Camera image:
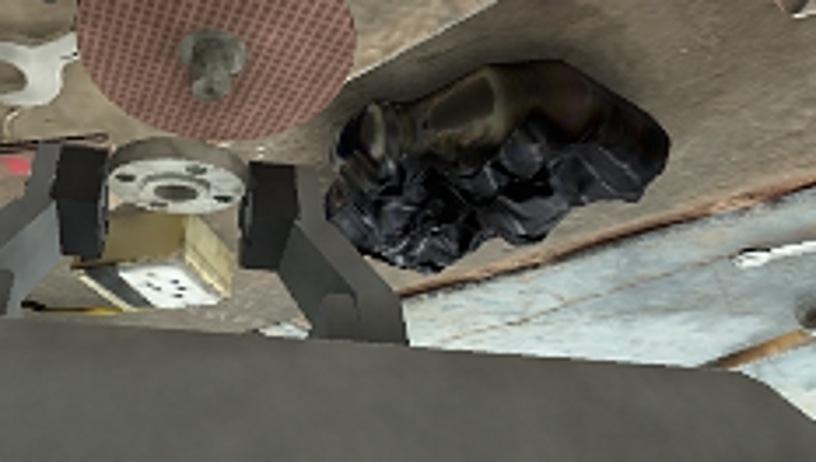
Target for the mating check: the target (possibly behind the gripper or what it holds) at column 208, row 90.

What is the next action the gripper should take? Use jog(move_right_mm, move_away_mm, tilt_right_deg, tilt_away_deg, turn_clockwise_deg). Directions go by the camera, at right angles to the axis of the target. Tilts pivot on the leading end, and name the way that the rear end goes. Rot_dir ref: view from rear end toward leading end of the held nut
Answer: jog(4.4, -9.9, -3, -12, 0)
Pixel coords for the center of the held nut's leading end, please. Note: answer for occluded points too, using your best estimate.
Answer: (177, 167)
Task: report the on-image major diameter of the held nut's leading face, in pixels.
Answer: 137
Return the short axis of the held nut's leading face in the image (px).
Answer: 56
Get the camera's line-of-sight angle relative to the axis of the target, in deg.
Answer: 47
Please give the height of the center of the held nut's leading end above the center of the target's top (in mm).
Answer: 15
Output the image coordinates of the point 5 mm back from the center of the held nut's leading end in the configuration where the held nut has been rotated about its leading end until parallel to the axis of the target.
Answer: (175, 186)
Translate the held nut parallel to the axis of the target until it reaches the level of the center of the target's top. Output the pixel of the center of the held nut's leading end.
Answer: (185, 116)
